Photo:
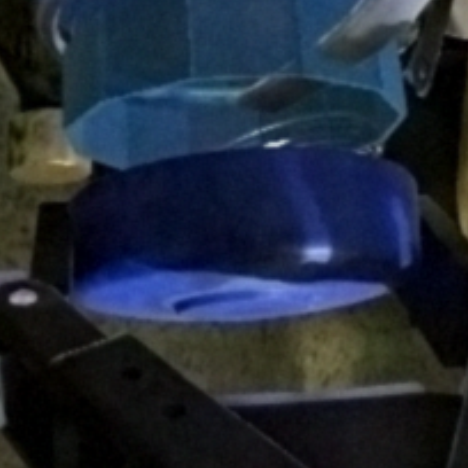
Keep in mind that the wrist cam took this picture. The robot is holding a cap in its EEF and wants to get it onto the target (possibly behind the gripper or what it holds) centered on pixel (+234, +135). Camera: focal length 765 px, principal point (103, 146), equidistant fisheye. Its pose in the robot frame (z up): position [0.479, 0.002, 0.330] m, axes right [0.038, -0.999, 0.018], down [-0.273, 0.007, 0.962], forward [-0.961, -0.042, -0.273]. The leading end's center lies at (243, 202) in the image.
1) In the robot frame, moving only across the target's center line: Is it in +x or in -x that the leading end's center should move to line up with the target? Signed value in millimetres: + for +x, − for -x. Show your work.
Move right ≈ -1.0 mm, along [0.22, -0.97, 0.00]
Move away from the camera ≈ -15.0 mm, along [-0.97, -0.22, 0.00]
x: -1.0 × 0.22 + -15.0 × -0.97 = 14.3 mm
Answer: 14.3

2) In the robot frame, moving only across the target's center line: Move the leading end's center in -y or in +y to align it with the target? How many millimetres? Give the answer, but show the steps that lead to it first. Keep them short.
Move right ≈ -1.0 mm, along [0.22, -0.97, 0.00]
Move away from the camera ≈ -15.0 mm, along [-0.97, -0.22, 0.00]
y: -1.0 × -0.97 + -15.0 × -0.22 = 4.3 mm
Answer: +y, 4.3 mm

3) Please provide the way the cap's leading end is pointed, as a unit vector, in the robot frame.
[-0.08, -0.02, -1.00]

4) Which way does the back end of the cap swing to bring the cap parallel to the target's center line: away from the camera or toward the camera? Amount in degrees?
Away, 5°

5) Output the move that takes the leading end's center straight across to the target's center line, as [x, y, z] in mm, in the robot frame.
[14.4, 4.3, 0.0]

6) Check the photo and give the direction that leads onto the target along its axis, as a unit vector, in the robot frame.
[0.00, 0.00, -1.00]

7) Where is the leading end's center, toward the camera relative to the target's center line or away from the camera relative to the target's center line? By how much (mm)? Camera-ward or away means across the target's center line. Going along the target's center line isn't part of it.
Away, 15.0 mm
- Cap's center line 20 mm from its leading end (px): (248, 296)
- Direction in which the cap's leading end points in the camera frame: [0.00, -0.94, 0.35]
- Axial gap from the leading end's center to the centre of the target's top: 10.4 mm
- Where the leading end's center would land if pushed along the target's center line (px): (240, 154)
